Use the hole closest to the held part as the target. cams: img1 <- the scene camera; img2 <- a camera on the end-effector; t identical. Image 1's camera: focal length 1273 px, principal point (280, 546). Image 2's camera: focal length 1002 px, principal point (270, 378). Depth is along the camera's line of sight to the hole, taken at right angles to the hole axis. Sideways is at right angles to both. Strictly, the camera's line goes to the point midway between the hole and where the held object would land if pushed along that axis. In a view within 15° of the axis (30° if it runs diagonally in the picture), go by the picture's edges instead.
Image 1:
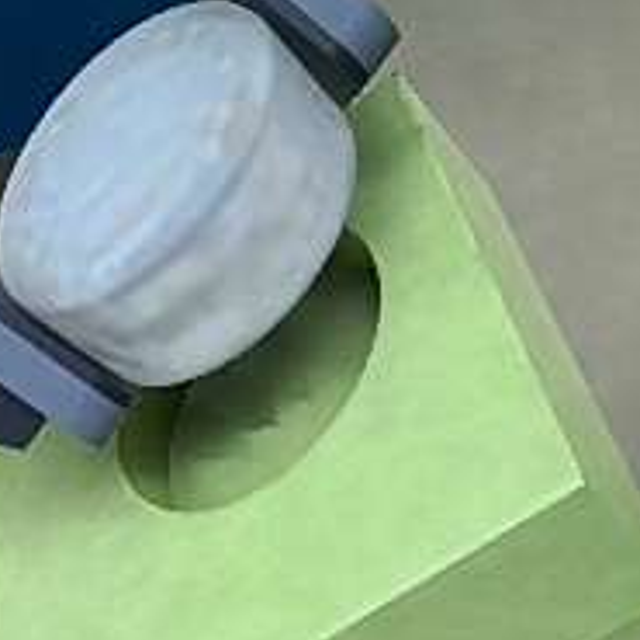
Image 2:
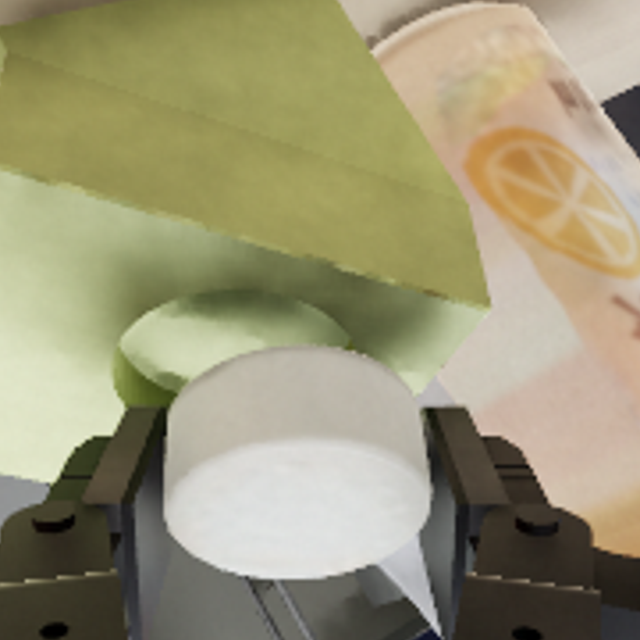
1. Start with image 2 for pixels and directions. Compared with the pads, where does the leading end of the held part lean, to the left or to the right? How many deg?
3 deg left

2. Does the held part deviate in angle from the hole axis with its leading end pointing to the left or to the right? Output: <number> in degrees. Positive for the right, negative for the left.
0

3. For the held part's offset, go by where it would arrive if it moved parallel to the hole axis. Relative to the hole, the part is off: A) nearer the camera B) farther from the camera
A

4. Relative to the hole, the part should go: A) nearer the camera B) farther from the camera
B

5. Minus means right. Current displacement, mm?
-8.9 mm

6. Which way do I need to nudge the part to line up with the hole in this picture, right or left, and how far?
Left, 8.9 mm

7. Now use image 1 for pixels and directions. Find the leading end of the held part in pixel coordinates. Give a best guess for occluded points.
(217, 239)

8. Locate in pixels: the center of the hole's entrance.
(239, 360)

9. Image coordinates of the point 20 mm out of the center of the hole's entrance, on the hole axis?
(125, 264)

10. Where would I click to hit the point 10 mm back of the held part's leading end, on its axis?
(159, 185)

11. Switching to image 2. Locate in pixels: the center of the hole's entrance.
(235, 376)

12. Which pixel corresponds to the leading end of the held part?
(292, 424)

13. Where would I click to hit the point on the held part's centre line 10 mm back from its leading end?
(295, 479)

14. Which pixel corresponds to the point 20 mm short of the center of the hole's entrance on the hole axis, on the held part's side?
(236, 479)

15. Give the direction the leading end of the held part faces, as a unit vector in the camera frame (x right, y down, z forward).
[-0.03, -0.78, 0.62]

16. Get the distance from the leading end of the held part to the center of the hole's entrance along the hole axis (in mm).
11.6

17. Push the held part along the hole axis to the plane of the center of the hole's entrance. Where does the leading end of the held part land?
(289, 366)

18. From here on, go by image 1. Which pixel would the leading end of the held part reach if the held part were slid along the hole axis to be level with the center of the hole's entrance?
(279, 296)

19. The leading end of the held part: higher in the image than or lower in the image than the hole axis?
Higher

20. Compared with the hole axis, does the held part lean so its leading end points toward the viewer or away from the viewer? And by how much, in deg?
1 deg away
